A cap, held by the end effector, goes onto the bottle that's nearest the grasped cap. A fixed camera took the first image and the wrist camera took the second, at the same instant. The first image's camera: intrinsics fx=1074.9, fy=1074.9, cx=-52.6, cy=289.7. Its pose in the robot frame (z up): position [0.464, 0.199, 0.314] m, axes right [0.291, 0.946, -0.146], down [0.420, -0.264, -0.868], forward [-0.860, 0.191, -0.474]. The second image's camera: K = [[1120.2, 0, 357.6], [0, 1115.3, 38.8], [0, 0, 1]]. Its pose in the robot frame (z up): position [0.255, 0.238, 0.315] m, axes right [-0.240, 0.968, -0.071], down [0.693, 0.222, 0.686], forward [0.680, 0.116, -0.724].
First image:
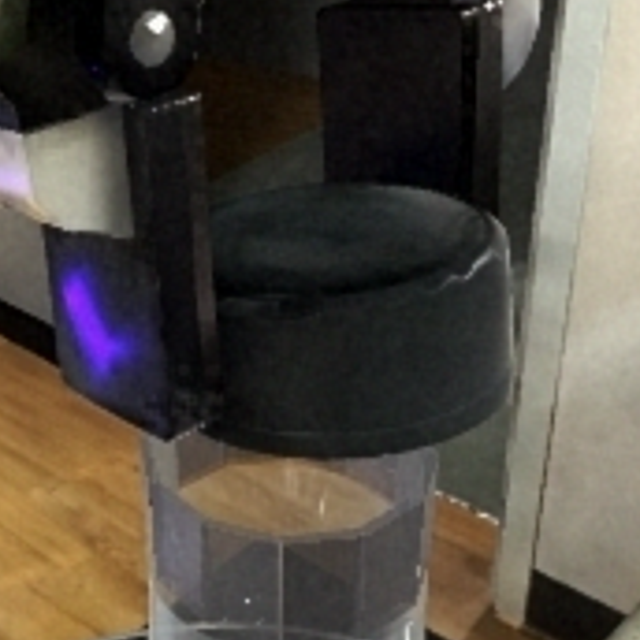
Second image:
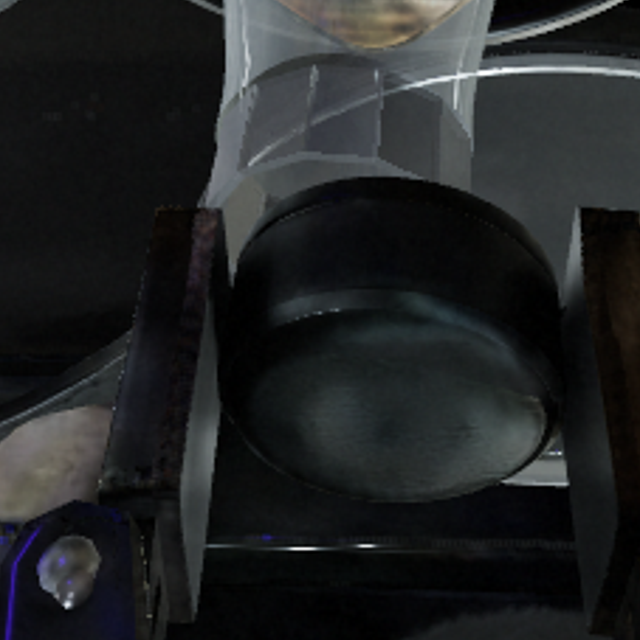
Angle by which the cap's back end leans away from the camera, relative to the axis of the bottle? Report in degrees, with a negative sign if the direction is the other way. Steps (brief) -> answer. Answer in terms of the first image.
If it were straight, the cap would be seen about 56° from end-on
It's seen about 61° from end-on
Its back end leans 61 - 56 = 5° away from the camera, so its leading end points toward the camera
So: 5
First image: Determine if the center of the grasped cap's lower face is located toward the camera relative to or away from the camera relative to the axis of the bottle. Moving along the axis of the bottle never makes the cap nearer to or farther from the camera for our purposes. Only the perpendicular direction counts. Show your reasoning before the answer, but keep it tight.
The first image: leading end at [329, 379], bottle at [282, 446]
The second image: leading end at [397, 281], bottle at [336, 239]
Let g be the gap along the axis, d the offset away from the first image's camera, and s the offset to the right in the first image
s ≈ 5.4 mm
In the first image it looks 8.3 mm out along the axis: 0.79 g + 0.61 d - 0.02 s = 8.3
In the second image it looks 4.4 mm out along the axis: 0.81 g - 0.43 d + 0.4 s = 4.4
Solving: g = 6.0 mm, d = 6.0 mm
So: Away
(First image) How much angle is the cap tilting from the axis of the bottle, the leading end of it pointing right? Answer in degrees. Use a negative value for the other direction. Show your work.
Leading end at [329, 379]
10 mm back along its center line: [323, 305]
If it were straight, that would be at [331, 308]
The difference has a component of 7.9 px left
At about 8.96 px/mm, that's 7.9 / 8.96 = 0.9 mm
Its back end leans asin(0.9 / 10) = 5° that way, so its leading end points right
So: 5
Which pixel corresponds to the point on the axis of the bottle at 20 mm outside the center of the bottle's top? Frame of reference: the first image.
[282, 304]
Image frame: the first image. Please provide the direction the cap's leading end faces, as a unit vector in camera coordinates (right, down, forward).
[0.20, 0.91, 0.36]
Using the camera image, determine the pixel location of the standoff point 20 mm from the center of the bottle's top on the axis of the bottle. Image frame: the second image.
[321, 379]
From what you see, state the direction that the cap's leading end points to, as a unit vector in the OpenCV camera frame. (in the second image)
[0.06, -0.59, 0.81]
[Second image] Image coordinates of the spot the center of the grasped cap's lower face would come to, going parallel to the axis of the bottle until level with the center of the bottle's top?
[399, 242]
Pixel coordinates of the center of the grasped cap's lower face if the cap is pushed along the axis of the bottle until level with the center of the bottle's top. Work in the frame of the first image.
[328, 418]
